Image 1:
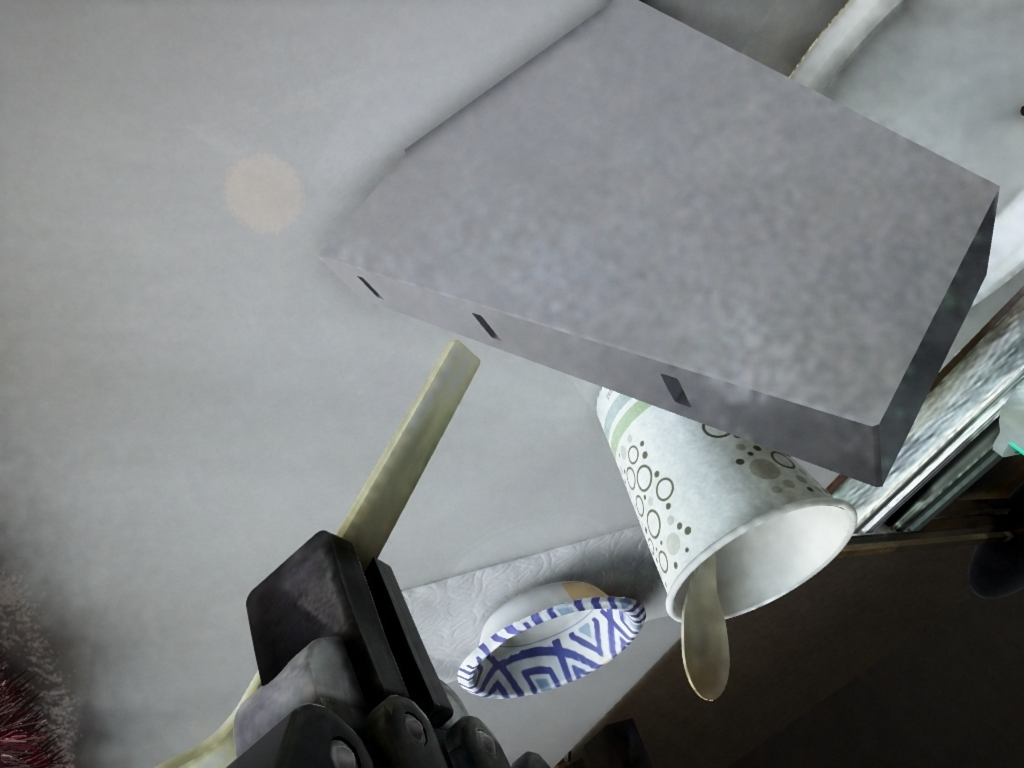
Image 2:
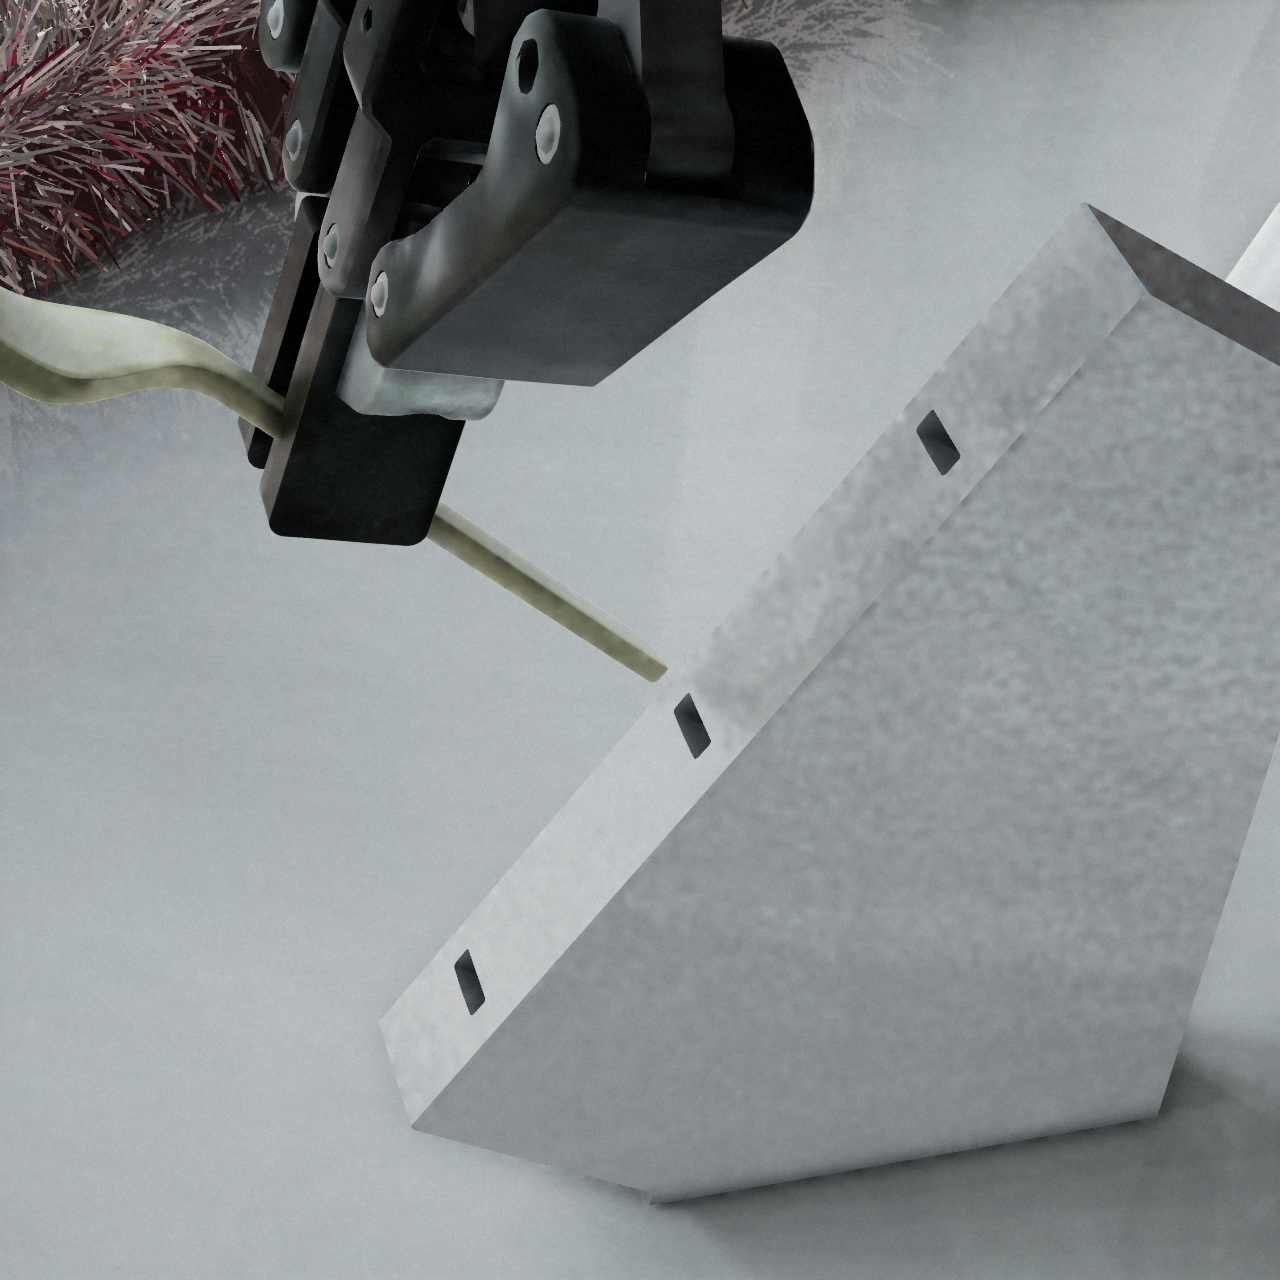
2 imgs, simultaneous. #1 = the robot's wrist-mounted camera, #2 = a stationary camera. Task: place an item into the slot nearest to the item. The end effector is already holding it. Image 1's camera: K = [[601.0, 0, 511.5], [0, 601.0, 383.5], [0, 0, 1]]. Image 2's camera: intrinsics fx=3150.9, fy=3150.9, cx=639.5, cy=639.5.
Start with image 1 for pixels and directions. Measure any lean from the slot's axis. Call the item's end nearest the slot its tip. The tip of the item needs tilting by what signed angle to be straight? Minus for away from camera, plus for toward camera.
+8°

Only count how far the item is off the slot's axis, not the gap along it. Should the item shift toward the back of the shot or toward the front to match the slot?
Toward the back

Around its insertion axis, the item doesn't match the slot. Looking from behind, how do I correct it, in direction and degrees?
Clockwise by 11°

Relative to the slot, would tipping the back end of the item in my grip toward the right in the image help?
No

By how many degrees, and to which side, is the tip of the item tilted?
7° to the left

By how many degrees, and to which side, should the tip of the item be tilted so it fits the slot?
7° to the right

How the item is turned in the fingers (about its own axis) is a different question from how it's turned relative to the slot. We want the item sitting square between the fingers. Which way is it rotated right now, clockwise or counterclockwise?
Right now it's rotated counterclockwise, by 12°.

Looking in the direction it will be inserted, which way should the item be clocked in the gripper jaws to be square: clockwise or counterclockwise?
Clockwise

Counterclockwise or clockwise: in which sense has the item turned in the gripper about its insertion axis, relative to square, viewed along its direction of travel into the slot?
Counterclockwise
